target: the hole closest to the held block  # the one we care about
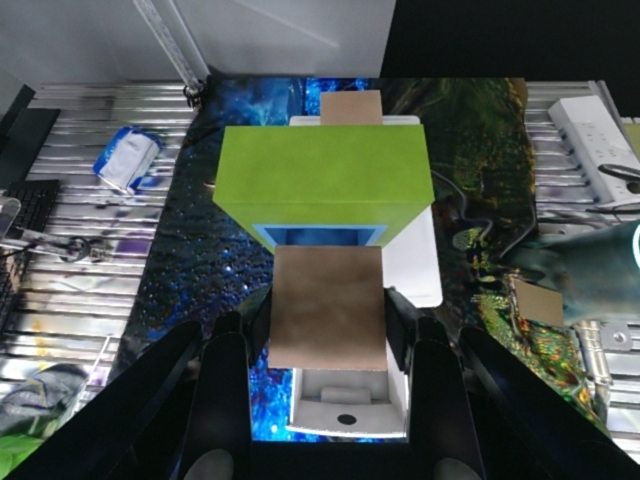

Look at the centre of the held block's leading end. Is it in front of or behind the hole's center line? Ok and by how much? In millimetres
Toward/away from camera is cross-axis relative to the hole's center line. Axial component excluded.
Unclear from this view: somewhere between 5.0 mm in front and 6.0 mm behind. I'd look again from closer, or from another side.
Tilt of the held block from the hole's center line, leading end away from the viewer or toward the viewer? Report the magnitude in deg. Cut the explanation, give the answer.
5° toward
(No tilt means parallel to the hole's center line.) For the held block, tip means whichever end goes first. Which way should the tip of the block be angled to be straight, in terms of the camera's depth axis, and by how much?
Away from the camera, 5°
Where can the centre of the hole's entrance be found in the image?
[320, 244]
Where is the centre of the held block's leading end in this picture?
[327, 253]
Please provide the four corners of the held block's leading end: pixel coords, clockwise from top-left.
[274, 244], [381, 245], [362, 259], [292, 258]
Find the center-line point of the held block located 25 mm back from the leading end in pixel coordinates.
[327, 292]
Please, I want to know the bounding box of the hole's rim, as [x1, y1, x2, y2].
[263, 227, 376, 254]
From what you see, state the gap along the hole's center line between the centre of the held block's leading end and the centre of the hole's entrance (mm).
5.4
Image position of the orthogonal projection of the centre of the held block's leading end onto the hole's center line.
[320, 252]
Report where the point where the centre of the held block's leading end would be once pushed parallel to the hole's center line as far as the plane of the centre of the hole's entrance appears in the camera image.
[327, 245]
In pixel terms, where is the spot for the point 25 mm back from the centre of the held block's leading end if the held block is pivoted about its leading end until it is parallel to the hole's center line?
[327, 292]
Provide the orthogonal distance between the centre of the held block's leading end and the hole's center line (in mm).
5.5
